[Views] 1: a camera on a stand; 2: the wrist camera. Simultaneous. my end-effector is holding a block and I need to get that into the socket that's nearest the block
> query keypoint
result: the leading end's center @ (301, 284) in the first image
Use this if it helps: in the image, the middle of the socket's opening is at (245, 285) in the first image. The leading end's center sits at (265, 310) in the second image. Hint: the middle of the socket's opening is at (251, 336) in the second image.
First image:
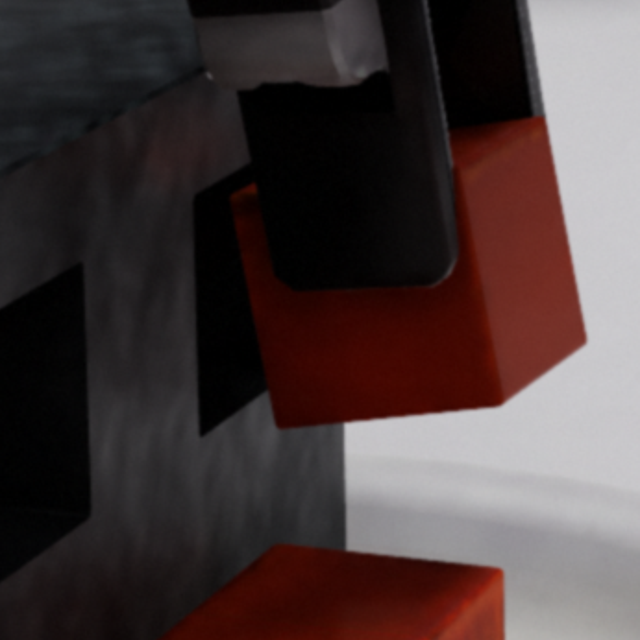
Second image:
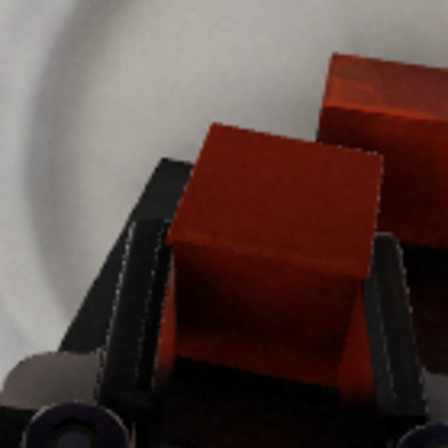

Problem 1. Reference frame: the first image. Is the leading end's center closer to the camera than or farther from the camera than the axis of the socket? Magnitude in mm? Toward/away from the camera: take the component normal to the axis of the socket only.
2.3 mm closer
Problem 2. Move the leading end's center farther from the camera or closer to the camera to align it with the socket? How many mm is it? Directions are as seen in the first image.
2.3 mm farther
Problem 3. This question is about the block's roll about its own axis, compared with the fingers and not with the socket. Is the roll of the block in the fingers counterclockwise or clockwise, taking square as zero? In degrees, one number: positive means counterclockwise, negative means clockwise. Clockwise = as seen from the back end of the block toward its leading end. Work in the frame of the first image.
-9
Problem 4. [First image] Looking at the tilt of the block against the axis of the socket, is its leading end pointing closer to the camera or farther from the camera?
Farther
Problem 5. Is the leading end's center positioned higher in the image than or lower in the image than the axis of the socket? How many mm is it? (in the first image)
0.8 mm higher
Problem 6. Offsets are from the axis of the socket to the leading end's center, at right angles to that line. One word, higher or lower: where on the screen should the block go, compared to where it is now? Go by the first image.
lower
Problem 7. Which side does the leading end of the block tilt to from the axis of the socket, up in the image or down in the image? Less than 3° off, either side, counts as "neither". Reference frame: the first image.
Down
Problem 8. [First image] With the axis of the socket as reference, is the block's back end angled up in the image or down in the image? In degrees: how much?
10° up
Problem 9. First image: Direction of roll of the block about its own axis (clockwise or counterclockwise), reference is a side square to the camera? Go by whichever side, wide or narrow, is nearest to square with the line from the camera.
Counterclockwise
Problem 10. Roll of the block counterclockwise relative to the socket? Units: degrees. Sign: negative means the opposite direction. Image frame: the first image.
-1
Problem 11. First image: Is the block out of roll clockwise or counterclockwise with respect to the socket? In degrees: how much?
1° clockwise
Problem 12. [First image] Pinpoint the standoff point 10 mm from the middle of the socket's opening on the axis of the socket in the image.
(324, 292)
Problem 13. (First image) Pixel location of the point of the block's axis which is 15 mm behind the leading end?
(417, 270)
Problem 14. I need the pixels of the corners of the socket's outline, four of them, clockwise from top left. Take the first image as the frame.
(192, 196), (290, 139), (295, 369), (199, 439)
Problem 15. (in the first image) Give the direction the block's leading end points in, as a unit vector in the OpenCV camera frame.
[-0.91, 0.12, 0.40]
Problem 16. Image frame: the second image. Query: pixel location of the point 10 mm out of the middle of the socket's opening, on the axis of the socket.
(256, 294)
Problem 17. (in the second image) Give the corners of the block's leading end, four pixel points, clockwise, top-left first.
(202, 238), (357, 268), (338, 390), (162, 353)
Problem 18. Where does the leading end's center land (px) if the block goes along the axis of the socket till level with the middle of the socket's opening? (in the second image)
(261, 343)
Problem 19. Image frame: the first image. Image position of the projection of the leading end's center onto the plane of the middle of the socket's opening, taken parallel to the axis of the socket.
(239, 278)
